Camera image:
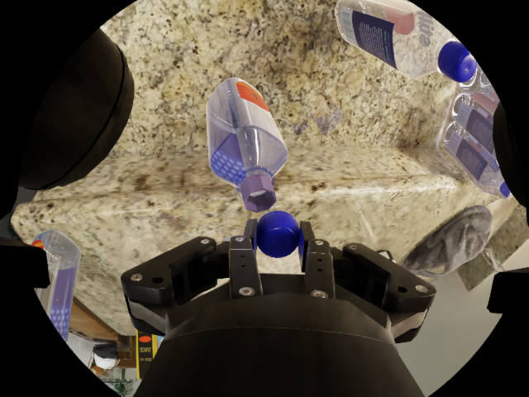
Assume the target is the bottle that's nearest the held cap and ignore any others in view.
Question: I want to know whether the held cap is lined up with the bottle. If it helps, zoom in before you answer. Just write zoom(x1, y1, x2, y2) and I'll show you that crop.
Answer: zoom(220, 170, 320, 270)
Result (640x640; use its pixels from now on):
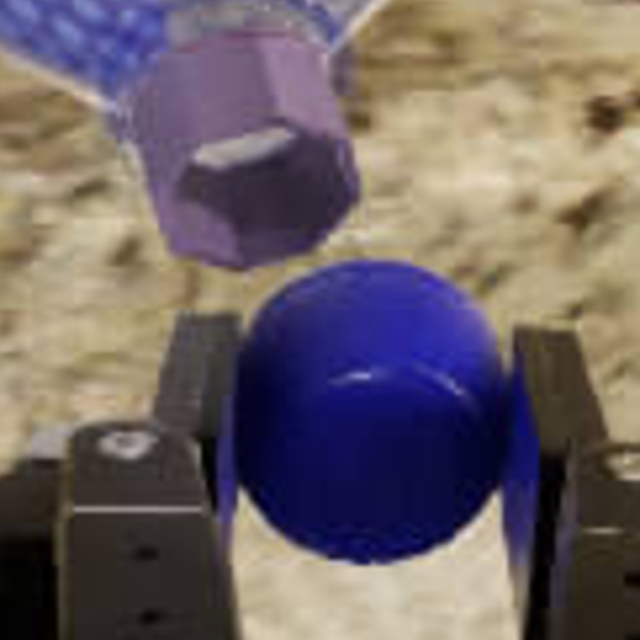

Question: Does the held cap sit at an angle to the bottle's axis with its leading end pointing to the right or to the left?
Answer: right

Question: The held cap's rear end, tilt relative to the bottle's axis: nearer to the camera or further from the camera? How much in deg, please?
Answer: nearer, 24°

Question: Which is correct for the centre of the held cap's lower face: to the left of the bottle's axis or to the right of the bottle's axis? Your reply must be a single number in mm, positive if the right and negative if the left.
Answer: +7.2

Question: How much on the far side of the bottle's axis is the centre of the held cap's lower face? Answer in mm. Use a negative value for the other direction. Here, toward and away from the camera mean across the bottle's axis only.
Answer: +11.2
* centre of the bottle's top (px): (258, 198)
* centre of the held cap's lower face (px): (369, 370)
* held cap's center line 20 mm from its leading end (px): (370, 469)
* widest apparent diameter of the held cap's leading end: 264 px
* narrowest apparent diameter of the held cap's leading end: 226 px
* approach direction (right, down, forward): [-0.20, -0.71, 0.67]
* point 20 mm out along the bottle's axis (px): (292, 327)
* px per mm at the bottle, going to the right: 8.3
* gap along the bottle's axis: 20.5 mm
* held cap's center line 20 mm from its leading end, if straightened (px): (411, 512)
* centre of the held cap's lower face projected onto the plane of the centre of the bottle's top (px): (330, 241)
